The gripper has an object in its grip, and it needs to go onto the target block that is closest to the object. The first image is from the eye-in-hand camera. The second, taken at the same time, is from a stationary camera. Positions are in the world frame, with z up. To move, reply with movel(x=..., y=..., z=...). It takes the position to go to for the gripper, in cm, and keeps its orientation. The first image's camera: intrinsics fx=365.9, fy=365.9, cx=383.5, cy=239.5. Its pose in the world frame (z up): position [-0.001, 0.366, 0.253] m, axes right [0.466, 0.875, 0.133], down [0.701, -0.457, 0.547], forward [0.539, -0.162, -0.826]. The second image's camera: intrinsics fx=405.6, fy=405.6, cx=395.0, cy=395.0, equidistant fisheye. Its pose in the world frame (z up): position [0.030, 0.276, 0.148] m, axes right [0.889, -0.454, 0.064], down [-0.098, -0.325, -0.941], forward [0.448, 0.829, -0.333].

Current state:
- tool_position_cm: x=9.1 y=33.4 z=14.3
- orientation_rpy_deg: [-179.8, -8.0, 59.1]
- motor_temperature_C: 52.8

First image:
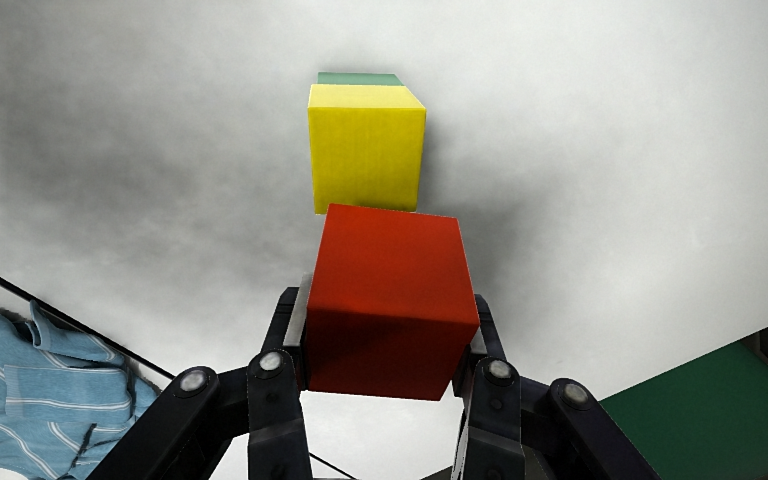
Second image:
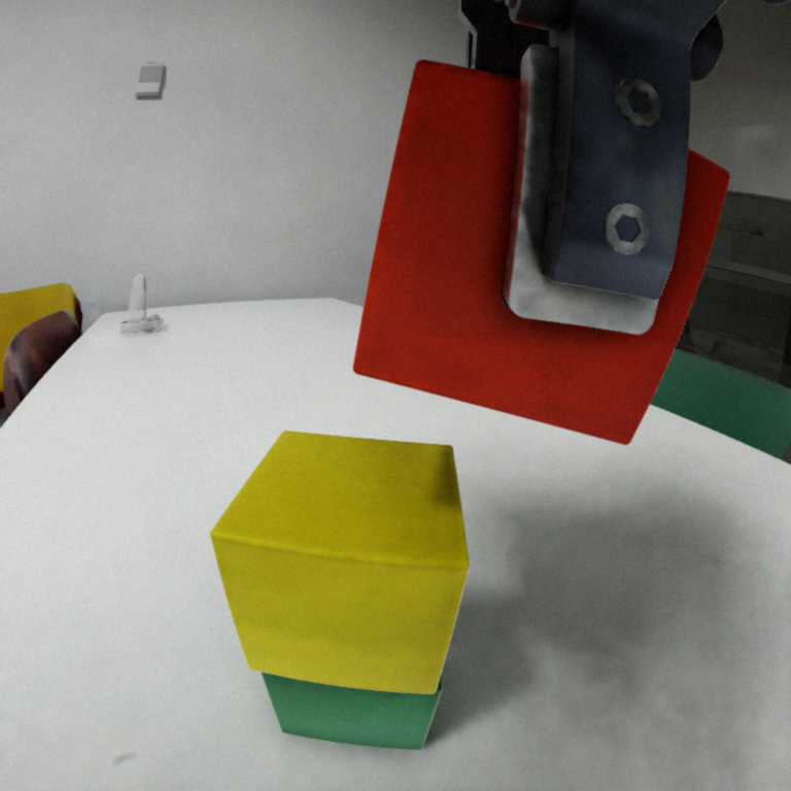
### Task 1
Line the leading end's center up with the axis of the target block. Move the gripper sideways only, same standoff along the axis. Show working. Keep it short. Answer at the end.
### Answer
Now at x=9.1 y=33.4 z=14.3
Move by x=-2.7 y=1.0 z=0.0
x: 9.1 - 2.7 = 6.4
y: 33.4 + 1.0 = 34.4
z: 14.3 + 0.0 = 14.3
Final answer: movel(x=6.4, y=34.4, z=14.3)
